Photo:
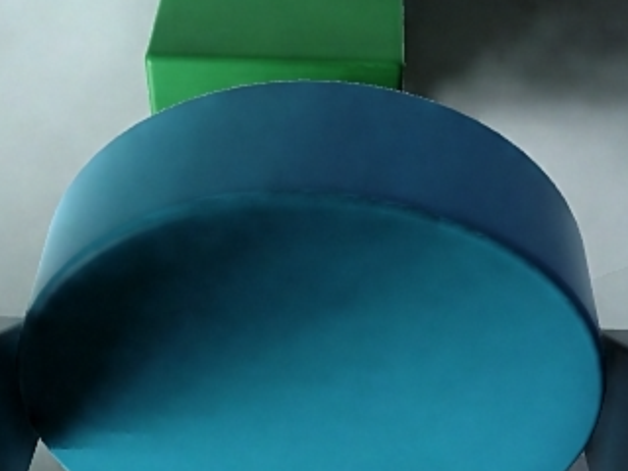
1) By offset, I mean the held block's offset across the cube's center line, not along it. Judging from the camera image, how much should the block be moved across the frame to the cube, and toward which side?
5 mm toward the left

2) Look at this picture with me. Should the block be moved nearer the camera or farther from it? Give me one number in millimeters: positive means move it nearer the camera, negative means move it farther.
-1 mm
